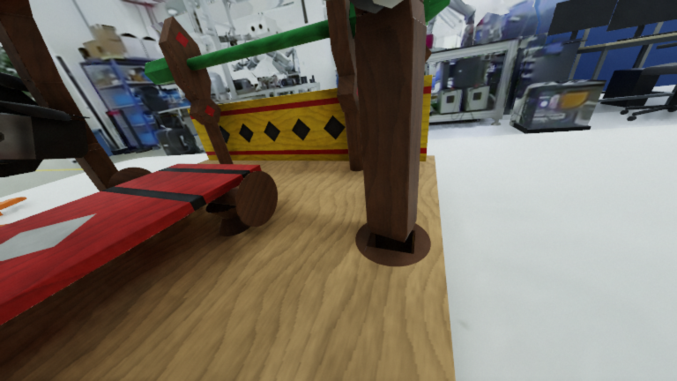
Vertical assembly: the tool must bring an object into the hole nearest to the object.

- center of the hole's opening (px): (391, 238)
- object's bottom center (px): (391, 231)
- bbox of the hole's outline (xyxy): [367, 226, 414, 252]
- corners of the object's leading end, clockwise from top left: (380, 220), (413, 229), (405, 244), (370, 233)
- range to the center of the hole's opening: 8.3 cm
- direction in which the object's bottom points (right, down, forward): [0.12, 0.90, 0.42]
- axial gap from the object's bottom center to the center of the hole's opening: 3.4 mm
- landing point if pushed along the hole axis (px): (391, 238)
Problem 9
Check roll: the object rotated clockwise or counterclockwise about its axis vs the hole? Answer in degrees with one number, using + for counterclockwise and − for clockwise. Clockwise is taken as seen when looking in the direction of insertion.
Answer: -13.5
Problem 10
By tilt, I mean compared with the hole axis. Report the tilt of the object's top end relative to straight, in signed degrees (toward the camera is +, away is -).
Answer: -2.1°
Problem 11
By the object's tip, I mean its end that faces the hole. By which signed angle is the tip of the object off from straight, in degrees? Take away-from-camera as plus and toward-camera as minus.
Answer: -2.1°
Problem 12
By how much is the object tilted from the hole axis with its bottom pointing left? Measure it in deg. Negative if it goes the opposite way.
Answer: -0.1
